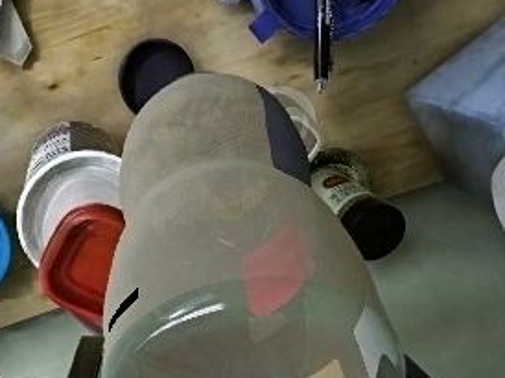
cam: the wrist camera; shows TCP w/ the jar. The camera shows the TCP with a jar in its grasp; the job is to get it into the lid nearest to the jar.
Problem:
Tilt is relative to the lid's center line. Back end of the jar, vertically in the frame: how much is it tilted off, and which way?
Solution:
11°, down
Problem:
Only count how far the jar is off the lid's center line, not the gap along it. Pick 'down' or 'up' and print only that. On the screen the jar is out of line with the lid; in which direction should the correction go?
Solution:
down
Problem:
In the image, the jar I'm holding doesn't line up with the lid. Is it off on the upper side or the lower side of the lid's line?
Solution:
upper
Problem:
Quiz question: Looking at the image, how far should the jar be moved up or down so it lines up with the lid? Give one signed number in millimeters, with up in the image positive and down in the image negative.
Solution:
-3.6 mm
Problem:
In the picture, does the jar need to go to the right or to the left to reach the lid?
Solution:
It needs to go to the right.
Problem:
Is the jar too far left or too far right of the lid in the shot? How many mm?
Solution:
Left, 4.9 mm
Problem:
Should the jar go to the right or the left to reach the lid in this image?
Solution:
The right
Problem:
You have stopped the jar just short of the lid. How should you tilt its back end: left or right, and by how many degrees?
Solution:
Right, 8°
